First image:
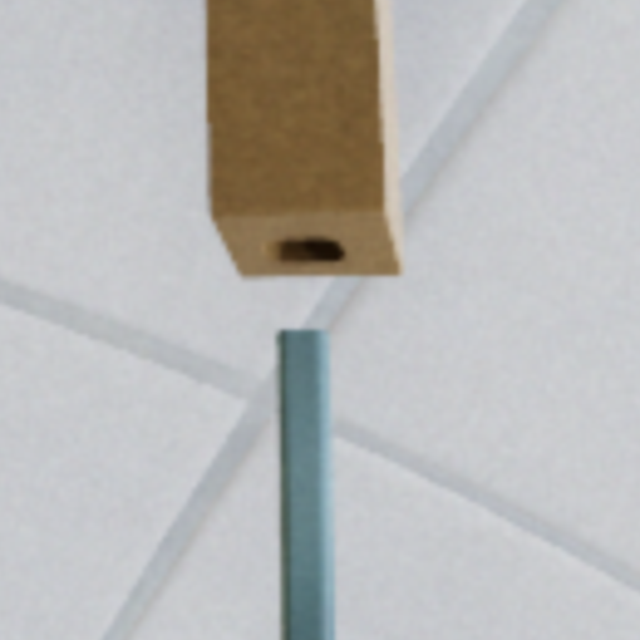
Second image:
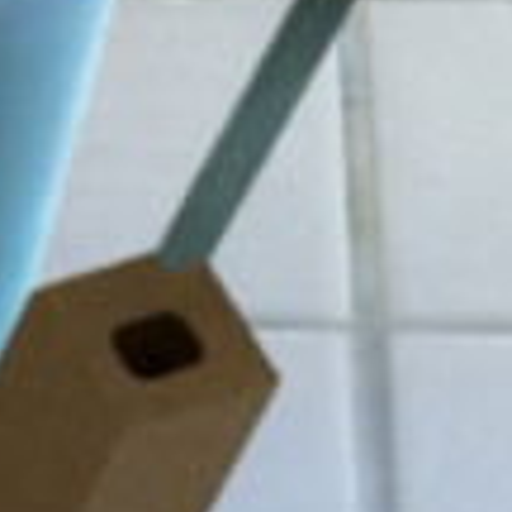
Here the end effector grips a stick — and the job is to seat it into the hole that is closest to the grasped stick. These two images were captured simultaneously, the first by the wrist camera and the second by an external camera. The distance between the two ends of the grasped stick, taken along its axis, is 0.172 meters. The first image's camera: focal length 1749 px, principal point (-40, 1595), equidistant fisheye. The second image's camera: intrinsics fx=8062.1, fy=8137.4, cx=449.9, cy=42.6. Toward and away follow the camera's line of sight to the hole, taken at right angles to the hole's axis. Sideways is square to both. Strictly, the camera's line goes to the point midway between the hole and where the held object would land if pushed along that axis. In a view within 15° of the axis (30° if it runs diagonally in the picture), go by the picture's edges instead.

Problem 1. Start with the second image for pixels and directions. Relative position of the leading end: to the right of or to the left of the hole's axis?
left

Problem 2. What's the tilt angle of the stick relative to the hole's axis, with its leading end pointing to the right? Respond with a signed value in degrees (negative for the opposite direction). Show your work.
Leading end at (183, 252)
20 mm back along its center line: (271, 95)
If it were straight, that would be at (266, 92)
The difference has a component of 5.9 px to the right
At about 13.93 px/mm, that's 5.9 / 13.93 = 0.4 mm
Its rear end leans asin(0.4 / 20) = 1° that way, so its leading end points to the left
So: -1

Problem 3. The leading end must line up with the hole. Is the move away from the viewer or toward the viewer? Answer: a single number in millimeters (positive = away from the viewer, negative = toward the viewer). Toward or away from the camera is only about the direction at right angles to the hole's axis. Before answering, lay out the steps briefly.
The second image: leading end at (183, 252), hole at (157, 346)
The first image: leading end at (302, 335), hole at (303, 251)
Let g be the gap along the axis, d the offset away from the second image's camera, and s the offset to the right in the second image
s ≈ -1.5 mm
In the second image it looks 6.9 mm out along the axis: 0.64 g + 0.77 d = 6.9
In the first image it looks 7.6 mm out along the axis: 0.9 g - 0.31 d + 0.3 s = 7.6
Solving: g = 9.4 mm, d = 1.2 mm
So: -1.2
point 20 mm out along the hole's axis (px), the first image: (306, 453)
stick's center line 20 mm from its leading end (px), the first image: (307, 549)
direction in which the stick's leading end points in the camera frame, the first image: [0.00, -0.94, -0.33]
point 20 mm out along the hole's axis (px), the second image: (238, 189)
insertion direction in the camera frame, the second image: [-0.32, 0.59, 0.74]
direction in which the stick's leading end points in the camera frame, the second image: [-0.34, 0.58, 0.74]
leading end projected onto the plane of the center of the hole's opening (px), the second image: (146, 325)
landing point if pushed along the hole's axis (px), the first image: (301, 241)

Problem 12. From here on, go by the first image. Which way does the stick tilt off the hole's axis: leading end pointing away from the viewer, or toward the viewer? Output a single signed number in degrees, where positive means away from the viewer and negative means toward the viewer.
-1

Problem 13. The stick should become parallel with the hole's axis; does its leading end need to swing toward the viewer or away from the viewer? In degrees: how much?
away, 1°
